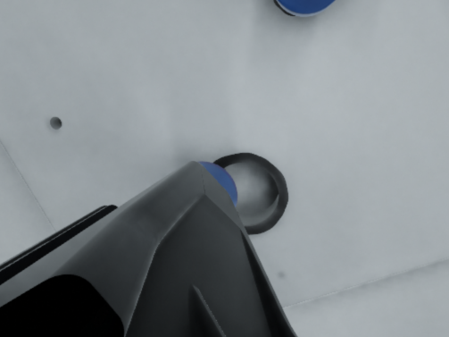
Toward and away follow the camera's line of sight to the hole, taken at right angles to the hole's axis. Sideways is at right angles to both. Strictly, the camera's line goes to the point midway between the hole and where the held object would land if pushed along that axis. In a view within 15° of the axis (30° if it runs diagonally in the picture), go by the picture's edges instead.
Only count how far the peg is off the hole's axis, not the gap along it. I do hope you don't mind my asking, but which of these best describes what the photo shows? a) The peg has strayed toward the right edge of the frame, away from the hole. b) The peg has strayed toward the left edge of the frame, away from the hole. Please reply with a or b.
b

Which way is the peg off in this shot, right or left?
It's off to the left.

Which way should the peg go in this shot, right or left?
It should go right.
